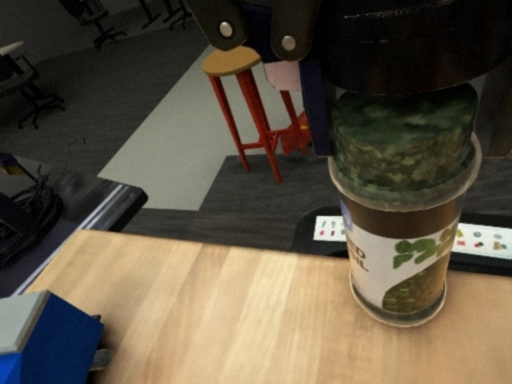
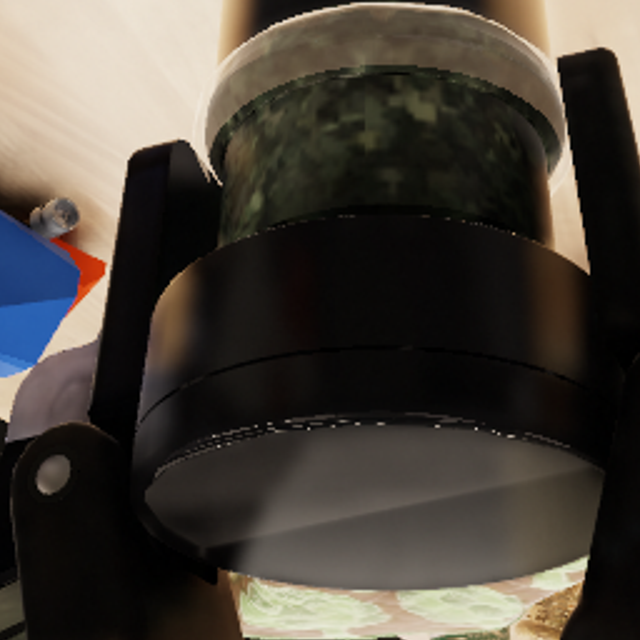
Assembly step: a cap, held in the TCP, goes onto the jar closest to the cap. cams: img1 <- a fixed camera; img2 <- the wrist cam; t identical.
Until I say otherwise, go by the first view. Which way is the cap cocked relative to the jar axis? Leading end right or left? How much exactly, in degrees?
left, 1°
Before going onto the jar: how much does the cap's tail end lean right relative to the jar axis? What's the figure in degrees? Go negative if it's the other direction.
1
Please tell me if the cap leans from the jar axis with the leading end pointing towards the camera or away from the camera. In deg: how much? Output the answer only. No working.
towards, 5°
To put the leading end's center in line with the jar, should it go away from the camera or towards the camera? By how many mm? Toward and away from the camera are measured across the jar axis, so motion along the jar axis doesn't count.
towards, 8.3 mm
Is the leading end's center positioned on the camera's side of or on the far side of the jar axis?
far side
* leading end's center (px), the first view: [407, 56]
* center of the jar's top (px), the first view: [398, 103]
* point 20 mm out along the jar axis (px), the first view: [399, 38]
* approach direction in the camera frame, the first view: [0.30, 0.68, 0.67]
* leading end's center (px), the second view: [382, 346]
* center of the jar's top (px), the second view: [386, 293]
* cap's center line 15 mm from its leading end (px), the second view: [383, 478]
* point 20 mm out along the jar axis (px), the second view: [388, 453]
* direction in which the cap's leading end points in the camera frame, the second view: [0.01, -0.82, 0.57]
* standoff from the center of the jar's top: 10.7 mm
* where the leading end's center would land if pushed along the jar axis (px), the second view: [381, 259]
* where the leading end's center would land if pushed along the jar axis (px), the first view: [405, 88]
